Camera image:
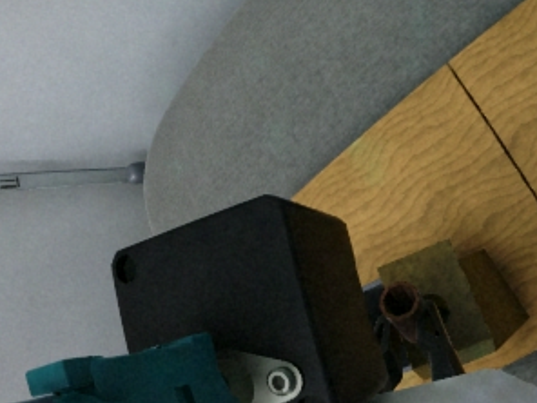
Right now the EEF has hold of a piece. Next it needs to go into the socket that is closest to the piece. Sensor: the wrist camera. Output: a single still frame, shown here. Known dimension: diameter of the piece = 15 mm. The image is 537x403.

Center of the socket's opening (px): (429, 312)
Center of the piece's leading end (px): (419, 326)
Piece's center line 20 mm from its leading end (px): (406, 309)
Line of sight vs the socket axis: 21 degrees
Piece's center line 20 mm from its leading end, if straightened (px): (409, 311)
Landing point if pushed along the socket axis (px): (420, 328)
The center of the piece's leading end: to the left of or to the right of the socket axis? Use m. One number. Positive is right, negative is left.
-0.0039
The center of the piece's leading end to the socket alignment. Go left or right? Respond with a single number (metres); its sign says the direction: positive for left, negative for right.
-0.0039
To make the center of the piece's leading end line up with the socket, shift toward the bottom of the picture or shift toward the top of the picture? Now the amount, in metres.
0.0067 m up
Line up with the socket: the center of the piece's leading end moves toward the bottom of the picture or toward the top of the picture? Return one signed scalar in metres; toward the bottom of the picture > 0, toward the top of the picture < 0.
-0.0067
